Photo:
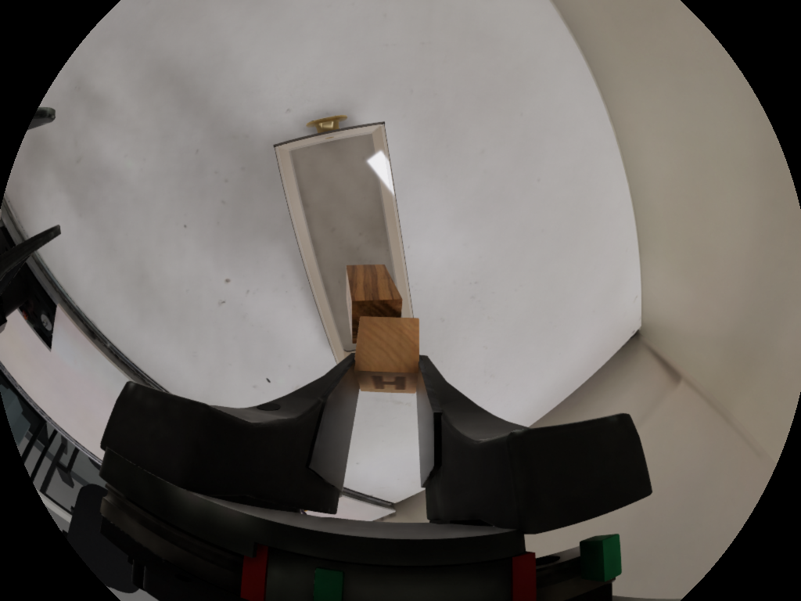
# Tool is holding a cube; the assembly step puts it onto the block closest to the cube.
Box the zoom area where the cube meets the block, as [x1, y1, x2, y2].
[340, 270, 480, 410]
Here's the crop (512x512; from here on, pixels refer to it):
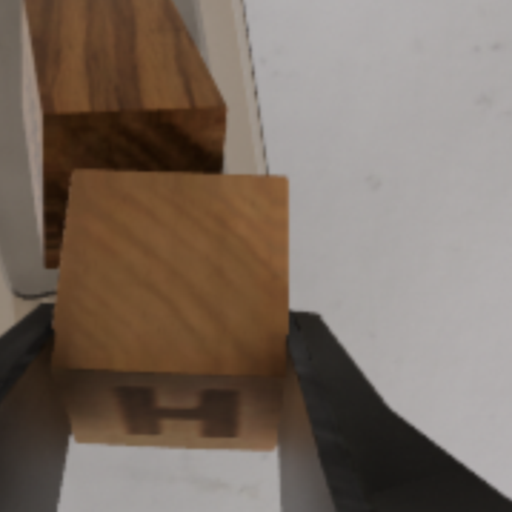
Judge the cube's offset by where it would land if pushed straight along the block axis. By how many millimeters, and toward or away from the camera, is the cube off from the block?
1.2 mm toward the camera.
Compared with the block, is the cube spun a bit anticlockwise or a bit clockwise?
anticlockwise
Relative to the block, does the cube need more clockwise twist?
Yes.
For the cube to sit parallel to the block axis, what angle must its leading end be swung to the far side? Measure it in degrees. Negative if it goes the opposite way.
22.5
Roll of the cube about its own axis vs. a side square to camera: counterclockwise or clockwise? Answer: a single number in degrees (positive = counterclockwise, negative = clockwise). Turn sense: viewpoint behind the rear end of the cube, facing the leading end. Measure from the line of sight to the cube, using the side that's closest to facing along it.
3.3
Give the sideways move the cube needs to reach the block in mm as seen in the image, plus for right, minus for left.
-5.5 mm
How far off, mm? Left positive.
-5.5 mm
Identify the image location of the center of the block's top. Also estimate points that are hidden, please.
x=133, y=191
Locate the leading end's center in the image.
x=182, y=226
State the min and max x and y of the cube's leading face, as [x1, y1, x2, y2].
[71, 167, 288, 276]
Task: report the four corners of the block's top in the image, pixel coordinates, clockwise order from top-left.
x=40, y=112, x=230, y=105, x=216, y=260, x=43, y=271
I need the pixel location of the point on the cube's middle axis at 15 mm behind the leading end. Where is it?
x=177, y=318
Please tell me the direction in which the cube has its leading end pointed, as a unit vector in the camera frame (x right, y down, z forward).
[0.03, -0.80, 0.60]
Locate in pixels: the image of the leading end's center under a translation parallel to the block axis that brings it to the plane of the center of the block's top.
x=164, y=174
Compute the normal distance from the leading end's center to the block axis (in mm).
5.6
